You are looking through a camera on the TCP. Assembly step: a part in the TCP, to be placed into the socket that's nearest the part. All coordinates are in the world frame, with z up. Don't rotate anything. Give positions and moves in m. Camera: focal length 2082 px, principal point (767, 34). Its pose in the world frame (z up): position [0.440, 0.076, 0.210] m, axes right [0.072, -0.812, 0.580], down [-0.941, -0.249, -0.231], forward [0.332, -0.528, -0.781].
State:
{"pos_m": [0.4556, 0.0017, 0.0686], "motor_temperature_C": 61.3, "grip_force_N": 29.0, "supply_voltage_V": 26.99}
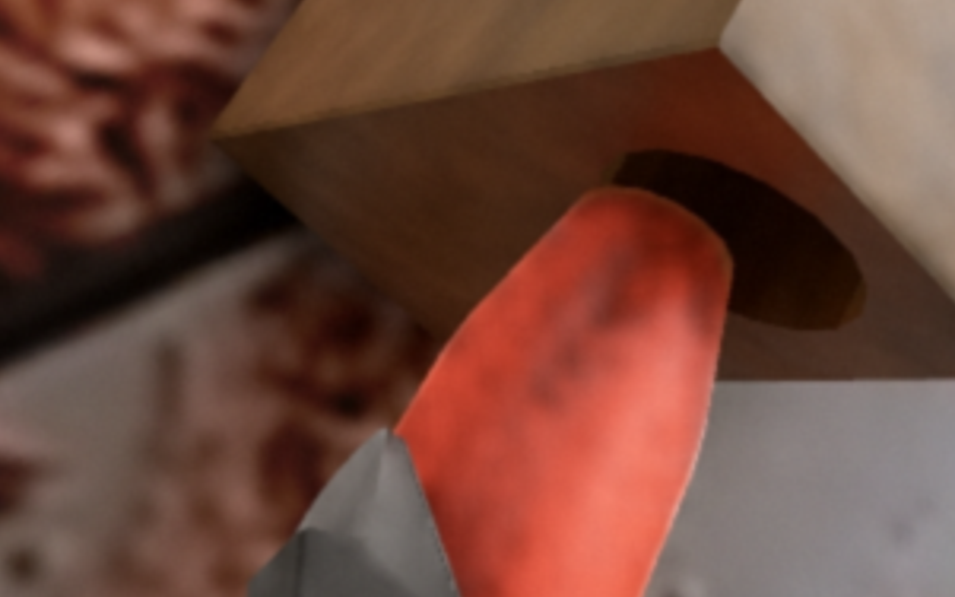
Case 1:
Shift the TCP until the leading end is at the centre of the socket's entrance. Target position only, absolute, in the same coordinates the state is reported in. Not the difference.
[0.4567, -0.0053, 0.0692]

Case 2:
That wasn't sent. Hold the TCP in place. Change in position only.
[0.0000, 0.0000, 0.0000]
